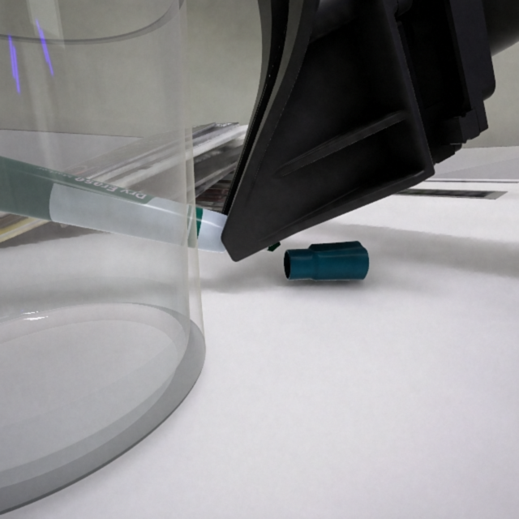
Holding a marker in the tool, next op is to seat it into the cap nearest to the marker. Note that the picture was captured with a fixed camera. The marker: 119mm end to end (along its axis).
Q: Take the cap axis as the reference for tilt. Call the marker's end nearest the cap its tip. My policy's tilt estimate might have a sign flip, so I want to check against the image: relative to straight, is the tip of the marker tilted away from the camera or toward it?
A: The tip is tilted away from the camera.
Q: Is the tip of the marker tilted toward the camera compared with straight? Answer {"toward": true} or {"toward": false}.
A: {"toward": false}
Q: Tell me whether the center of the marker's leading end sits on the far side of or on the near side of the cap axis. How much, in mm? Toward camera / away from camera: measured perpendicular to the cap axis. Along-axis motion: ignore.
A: 2.1 mm to the near side
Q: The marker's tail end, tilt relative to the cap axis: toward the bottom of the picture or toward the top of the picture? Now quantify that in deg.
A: 14° up
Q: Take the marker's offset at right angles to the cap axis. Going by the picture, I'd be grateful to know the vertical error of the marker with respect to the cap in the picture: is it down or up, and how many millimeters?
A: Up, 9.0 mm
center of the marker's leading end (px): [278, 245]
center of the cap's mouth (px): [287, 265]
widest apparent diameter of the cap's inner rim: 27 px
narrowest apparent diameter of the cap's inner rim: 6 px
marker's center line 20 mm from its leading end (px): [235, 235]
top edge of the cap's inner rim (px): [286, 251]
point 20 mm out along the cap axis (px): [243, 267]
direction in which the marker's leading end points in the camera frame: [0.94, 0.20, 0.28]
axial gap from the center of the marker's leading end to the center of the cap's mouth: 3.8 mm
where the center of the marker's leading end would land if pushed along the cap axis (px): [287, 244]
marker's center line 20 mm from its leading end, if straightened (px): [233, 247]
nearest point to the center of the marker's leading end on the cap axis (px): [278, 265]
